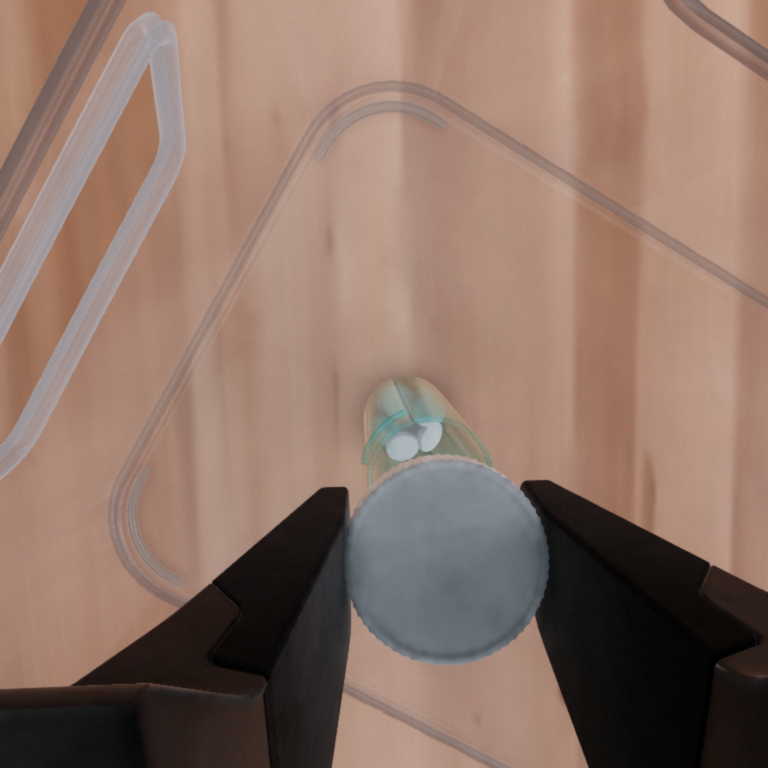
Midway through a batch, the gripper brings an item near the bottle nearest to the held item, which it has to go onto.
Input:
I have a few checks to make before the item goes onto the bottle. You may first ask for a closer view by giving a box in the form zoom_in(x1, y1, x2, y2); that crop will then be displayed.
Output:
zoom_in(310, 330, 650, 670)
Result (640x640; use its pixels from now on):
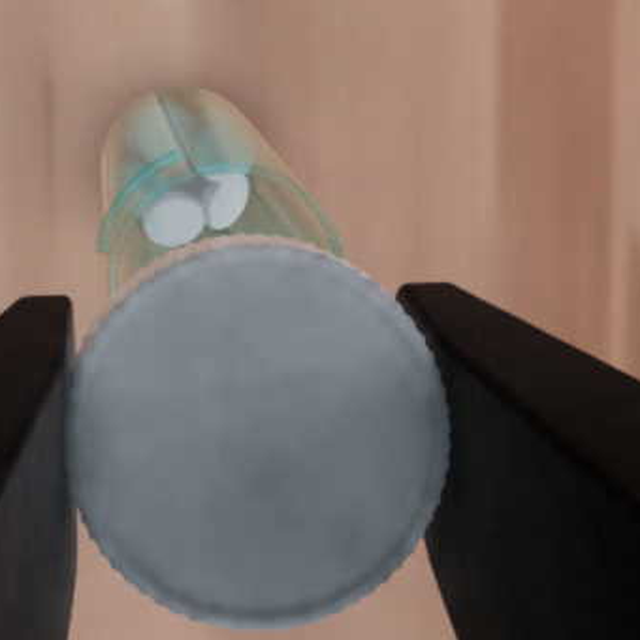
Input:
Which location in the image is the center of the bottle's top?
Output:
(227, 281)
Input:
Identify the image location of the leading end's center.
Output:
(248, 416)
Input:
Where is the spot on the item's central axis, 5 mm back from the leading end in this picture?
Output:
(255, 433)
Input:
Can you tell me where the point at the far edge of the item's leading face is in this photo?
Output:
(312, 588)
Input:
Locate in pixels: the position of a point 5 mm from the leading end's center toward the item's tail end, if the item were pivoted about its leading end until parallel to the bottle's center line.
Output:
(257, 442)
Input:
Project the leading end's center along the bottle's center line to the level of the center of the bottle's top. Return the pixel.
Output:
(207, 291)
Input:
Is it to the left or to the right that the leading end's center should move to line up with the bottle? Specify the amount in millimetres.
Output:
2 mm right
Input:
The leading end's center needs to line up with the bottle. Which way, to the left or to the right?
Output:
Right
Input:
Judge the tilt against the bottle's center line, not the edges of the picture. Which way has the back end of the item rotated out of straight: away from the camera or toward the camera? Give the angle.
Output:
Toward the camera, 8°
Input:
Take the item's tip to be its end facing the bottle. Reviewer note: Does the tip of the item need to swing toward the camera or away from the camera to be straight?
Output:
The tip needs to swing 8° toward the camera.
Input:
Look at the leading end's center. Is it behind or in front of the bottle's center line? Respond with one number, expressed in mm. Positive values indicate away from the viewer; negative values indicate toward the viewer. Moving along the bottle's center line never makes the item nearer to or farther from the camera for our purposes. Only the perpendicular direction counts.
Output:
0
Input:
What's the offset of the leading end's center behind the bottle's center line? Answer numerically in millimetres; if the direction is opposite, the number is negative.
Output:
0
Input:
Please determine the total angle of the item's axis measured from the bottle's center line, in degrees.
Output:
8
